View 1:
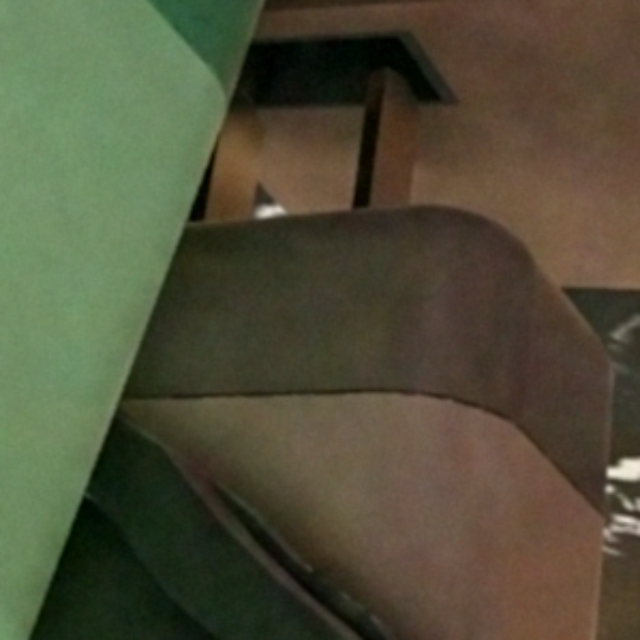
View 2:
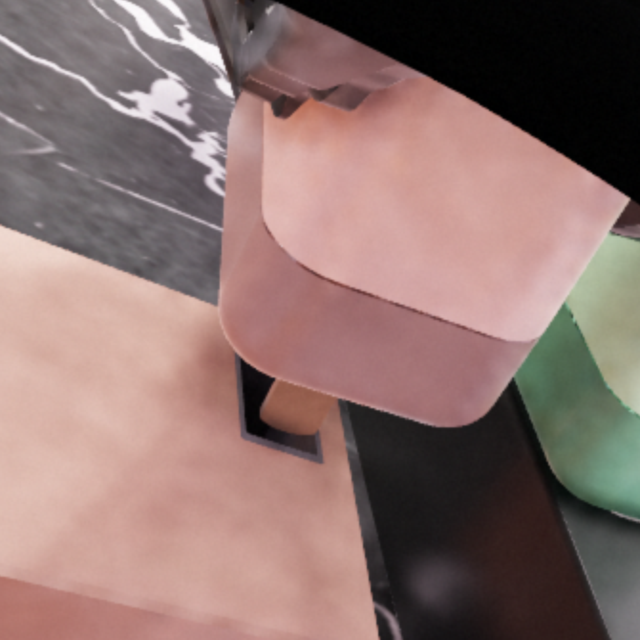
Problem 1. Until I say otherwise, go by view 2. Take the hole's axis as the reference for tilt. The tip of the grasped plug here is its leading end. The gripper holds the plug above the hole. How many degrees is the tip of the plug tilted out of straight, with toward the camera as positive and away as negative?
-7°

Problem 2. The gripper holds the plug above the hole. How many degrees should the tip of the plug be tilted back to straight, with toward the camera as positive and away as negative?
+7°

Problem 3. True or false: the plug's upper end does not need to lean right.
false

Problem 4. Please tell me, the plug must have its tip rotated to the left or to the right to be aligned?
To the left.

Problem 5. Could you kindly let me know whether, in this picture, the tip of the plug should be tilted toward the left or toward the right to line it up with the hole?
The tip should be tilted toward the left.

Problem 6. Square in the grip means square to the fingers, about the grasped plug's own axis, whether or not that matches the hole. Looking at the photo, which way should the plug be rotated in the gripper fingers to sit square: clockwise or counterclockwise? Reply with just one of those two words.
counterclockwise

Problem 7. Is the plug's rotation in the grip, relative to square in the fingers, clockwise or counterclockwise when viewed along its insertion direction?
Clockwise

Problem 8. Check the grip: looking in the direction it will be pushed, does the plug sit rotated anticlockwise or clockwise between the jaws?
It sits rotated clockwise between the jaws.

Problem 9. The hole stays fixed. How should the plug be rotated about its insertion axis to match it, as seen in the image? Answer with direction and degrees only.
counterclockwise 2 degrees

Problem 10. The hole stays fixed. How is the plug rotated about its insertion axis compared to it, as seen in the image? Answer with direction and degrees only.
clockwise 2 degrees

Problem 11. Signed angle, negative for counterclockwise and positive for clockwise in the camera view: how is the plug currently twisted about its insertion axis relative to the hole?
2°
